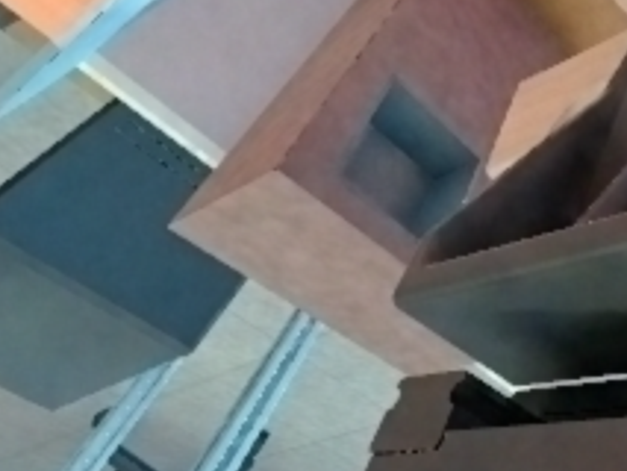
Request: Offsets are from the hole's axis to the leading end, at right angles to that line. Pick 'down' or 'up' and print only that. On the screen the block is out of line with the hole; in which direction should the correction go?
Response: up
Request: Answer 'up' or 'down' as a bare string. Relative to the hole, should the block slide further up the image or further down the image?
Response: up
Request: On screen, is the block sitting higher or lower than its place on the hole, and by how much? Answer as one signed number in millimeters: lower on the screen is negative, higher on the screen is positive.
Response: -12.0 mm
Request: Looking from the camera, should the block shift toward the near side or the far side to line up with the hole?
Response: Near side
